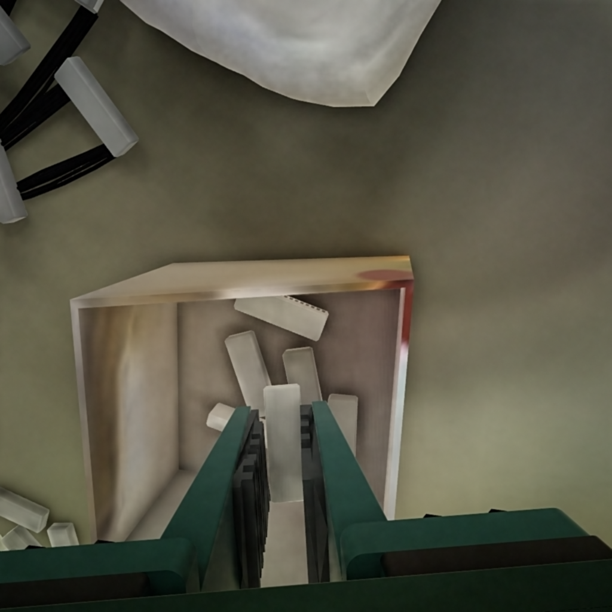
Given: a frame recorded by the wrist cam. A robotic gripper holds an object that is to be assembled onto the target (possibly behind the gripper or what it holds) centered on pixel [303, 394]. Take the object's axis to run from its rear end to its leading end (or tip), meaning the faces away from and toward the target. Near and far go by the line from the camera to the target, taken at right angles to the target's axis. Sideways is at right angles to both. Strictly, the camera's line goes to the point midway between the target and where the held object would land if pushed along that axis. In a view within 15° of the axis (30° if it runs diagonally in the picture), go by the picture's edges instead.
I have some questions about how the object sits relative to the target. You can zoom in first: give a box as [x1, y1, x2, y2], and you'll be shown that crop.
[140, 290, 380, 530]
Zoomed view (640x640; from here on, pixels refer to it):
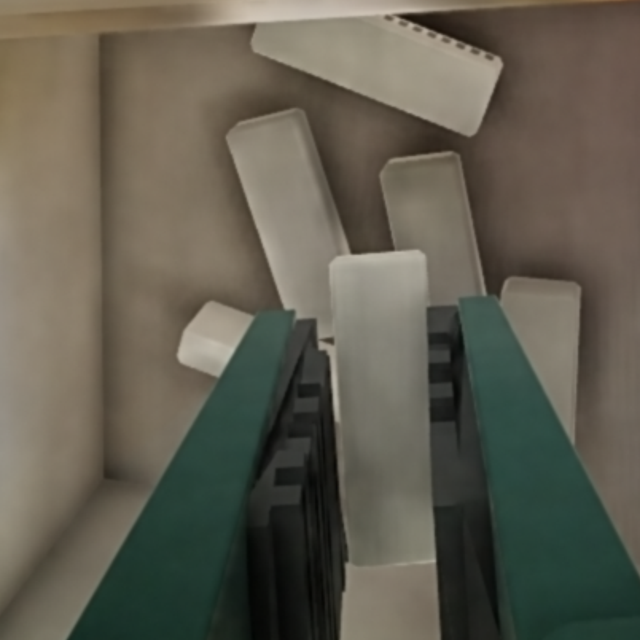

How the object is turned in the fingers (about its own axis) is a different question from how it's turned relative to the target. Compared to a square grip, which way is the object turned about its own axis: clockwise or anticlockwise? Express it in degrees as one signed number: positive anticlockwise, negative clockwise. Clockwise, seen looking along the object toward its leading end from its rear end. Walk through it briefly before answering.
Across its leading end, its midline runs from (342, 404) to (436, 396)
Square in the fingers, that would run from (342, 403) to (436, 397)
So it's rolled about 1° anticlockwise
Answer: 1

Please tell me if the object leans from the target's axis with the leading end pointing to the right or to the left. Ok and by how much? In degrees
2 degrees left

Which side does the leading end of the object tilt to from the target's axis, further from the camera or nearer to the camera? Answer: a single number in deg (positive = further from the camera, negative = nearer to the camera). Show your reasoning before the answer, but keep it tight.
If it were straight, the object would be seen about 32° from end-on
It's seen about 9° from end-on
Its rear end leans 32 - 9 = 23° nearer to the camera, so its leading end points further from the camera
Answer: 23

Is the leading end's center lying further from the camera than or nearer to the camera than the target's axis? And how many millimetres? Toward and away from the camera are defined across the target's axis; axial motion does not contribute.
1.2 mm nearer

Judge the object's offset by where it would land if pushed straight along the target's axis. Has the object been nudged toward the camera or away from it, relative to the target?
Toward it

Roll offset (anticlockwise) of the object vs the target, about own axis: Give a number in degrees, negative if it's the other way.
-5

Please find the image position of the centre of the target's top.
(437, 278)

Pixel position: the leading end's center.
(389, 400)

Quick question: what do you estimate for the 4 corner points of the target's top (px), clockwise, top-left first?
(376, 171), (453, 161), (496, 382), (421, 389)

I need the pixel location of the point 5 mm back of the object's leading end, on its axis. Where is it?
(387, 407)

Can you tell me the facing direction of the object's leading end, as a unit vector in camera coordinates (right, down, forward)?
[-0.01, 0.12, 0.99]

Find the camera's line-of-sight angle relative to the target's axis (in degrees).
27

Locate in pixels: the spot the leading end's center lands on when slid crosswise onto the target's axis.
(381, 407)
